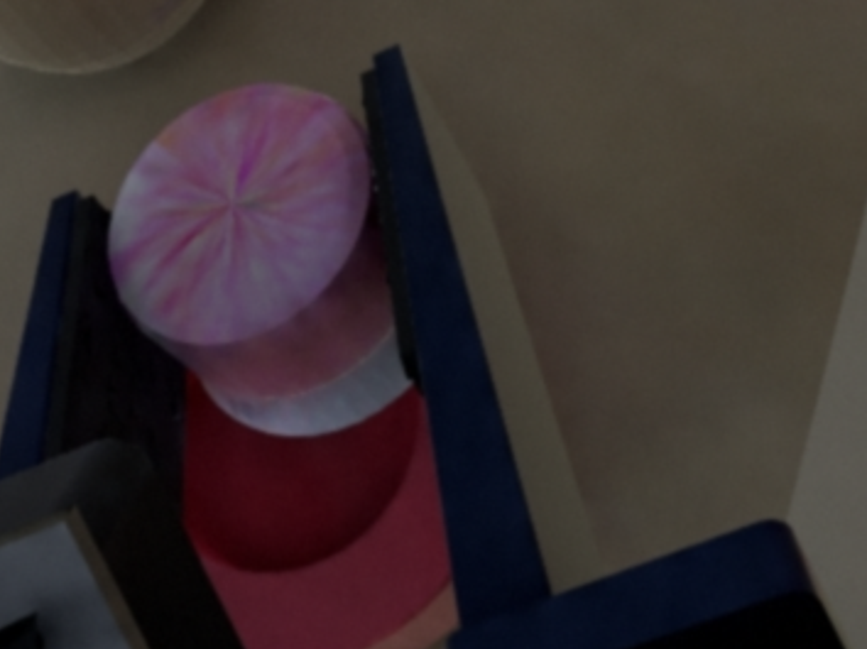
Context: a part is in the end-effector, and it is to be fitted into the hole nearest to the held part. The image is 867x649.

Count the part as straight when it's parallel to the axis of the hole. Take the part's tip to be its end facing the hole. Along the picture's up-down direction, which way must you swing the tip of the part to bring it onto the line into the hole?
Upward

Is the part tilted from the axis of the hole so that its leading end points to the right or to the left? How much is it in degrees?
right, 6 deg

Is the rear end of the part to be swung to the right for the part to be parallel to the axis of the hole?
yes

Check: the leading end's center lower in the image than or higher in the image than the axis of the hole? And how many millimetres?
higher, 11.6 mm

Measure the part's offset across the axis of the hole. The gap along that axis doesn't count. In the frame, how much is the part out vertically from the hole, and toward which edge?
11.6 mm, toward the top edge

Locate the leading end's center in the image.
(318, 291)

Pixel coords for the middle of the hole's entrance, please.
(273, 415)

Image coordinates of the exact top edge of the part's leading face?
(326, 162)

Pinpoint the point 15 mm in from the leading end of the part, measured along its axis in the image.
(270, 241)

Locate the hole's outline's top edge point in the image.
(274, 271)

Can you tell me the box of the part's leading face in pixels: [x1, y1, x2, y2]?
[186, 161, 458, 435]

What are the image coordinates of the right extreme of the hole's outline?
(419, 405)

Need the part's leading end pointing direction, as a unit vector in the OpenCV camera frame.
[0.41, 0.53, 0.75]

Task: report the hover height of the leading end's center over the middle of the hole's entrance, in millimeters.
17.5 mm

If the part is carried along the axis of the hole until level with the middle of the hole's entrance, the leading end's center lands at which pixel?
(355, 327)
